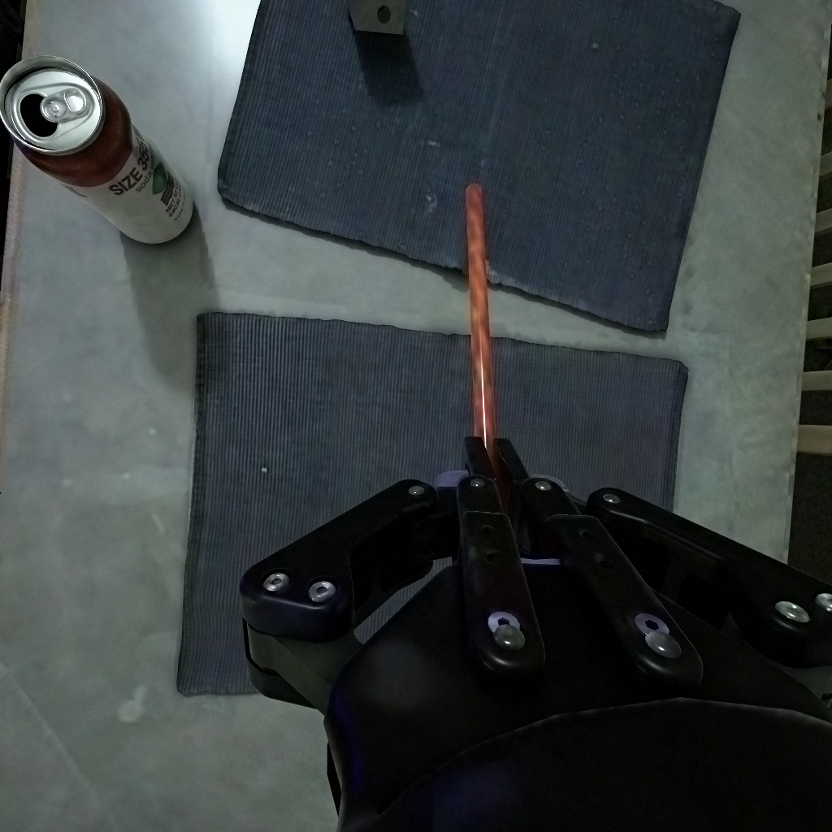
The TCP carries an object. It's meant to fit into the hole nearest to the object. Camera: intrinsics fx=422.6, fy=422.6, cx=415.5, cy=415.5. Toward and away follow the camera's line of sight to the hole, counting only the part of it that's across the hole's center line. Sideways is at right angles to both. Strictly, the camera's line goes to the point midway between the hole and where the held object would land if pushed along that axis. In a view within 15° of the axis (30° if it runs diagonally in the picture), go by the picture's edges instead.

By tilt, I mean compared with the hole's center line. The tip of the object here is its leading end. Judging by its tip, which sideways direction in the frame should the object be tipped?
Left
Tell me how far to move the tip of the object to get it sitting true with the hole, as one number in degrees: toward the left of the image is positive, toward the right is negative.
14°
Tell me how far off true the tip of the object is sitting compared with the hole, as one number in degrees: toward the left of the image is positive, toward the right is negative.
-14°
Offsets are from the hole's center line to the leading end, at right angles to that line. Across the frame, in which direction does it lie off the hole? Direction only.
right
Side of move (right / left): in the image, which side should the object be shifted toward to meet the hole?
Left
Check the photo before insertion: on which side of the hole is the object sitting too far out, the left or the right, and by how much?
The right, 7.3 mm
